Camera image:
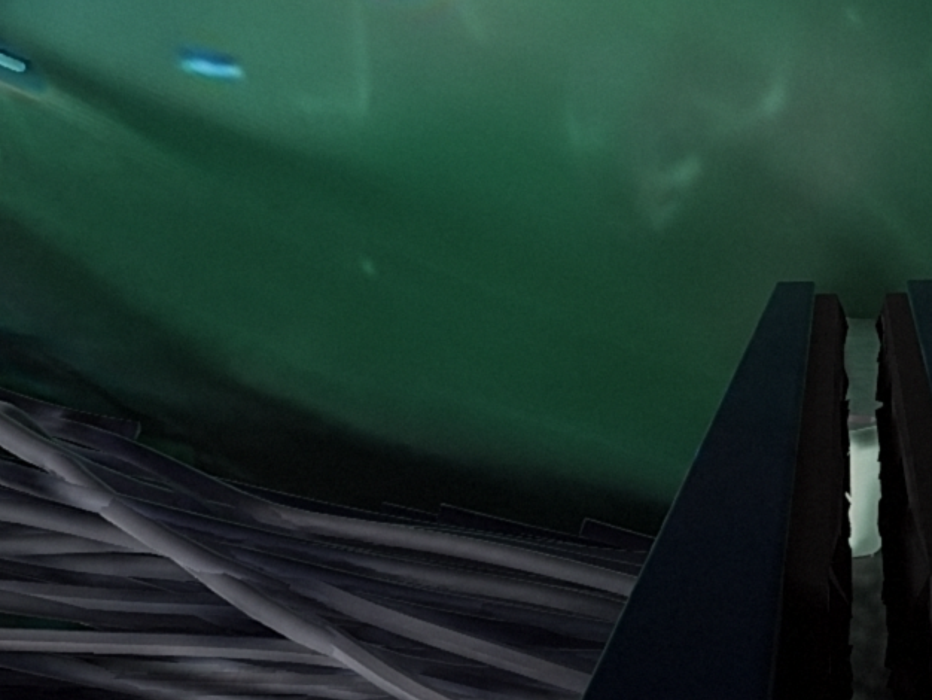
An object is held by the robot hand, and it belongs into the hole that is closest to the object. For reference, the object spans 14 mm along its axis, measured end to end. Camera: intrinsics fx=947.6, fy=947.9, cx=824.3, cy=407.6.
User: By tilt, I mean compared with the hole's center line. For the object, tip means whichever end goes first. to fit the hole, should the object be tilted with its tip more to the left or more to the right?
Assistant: left
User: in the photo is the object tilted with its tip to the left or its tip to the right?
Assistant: right
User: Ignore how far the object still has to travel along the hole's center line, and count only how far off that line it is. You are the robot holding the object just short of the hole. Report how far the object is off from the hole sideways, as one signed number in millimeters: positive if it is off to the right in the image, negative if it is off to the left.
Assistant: +0.7 mm
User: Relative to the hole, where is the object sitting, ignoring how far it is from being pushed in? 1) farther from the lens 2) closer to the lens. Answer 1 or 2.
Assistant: 2
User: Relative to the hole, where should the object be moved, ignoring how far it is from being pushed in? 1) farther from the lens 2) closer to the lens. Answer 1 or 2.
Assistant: 1
